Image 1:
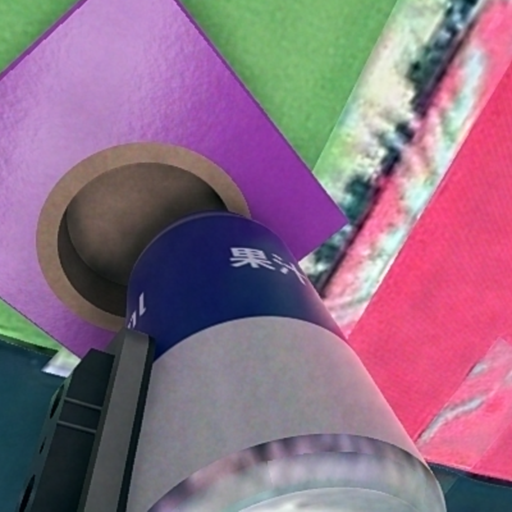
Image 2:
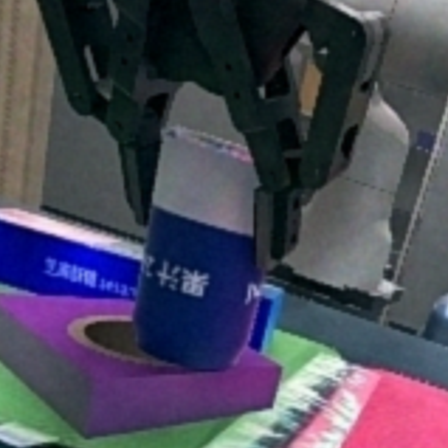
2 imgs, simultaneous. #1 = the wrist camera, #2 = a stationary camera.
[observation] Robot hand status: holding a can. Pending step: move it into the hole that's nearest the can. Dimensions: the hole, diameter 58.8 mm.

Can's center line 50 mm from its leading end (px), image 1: (237,374)
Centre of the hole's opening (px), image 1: (148,246)
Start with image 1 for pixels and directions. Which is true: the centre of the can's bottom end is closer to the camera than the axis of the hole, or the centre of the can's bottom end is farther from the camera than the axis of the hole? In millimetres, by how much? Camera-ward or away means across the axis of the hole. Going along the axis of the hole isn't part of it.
Farther, 13.7 mm
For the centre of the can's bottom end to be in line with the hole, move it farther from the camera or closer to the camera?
Closer
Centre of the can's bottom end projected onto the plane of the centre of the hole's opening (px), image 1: (209,271)
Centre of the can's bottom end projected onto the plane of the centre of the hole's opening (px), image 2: (187,355)
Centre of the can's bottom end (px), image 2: (188,351)
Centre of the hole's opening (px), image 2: (148,339)
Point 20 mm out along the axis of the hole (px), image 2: (154,302)
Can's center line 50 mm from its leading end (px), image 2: (208,253)
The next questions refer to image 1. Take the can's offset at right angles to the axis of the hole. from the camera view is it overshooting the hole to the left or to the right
to the right
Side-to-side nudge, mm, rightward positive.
-19.2 mm
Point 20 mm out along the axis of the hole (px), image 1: (149,276)
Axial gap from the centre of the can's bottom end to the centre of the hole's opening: 2.3 mm
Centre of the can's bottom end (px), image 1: (210,275)
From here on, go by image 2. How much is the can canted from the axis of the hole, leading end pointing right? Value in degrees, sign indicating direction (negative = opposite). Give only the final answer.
-0.3
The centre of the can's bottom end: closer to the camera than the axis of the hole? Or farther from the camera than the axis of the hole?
Closer
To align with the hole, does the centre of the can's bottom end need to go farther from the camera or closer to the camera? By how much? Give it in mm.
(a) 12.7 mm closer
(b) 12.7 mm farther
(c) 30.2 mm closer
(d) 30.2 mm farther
b
